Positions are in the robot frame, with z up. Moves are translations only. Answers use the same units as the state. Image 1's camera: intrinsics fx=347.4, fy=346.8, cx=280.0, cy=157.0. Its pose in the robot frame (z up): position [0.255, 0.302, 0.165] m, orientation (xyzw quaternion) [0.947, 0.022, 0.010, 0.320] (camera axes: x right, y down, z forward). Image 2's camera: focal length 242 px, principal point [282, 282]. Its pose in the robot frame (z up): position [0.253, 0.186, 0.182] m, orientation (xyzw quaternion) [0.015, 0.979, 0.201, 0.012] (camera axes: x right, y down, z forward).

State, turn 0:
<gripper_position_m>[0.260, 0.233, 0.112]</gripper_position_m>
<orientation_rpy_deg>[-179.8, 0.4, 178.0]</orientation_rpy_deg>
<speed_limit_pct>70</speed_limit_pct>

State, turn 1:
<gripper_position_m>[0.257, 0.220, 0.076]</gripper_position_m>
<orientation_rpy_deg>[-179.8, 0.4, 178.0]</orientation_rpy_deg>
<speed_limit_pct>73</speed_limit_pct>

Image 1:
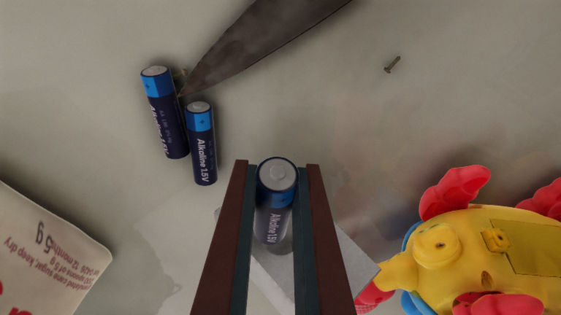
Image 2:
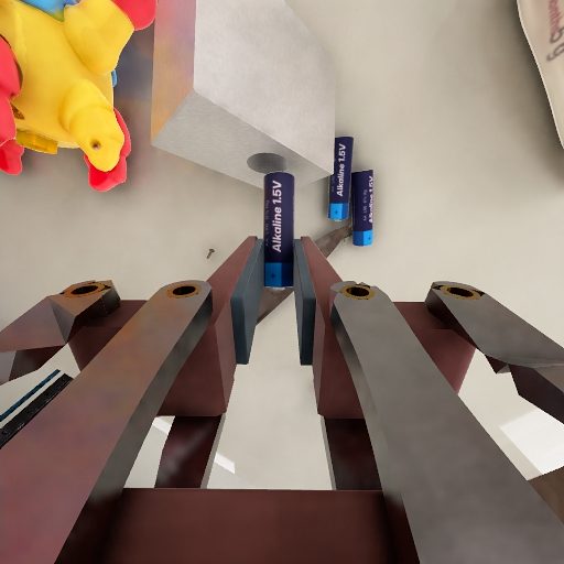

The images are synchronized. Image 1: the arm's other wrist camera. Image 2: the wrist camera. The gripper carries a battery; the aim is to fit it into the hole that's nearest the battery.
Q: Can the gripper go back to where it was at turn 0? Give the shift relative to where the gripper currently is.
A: [0.003, 0.013, 0.036]
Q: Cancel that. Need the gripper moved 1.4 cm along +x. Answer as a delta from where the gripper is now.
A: [0.014, 0.000, 0.000]
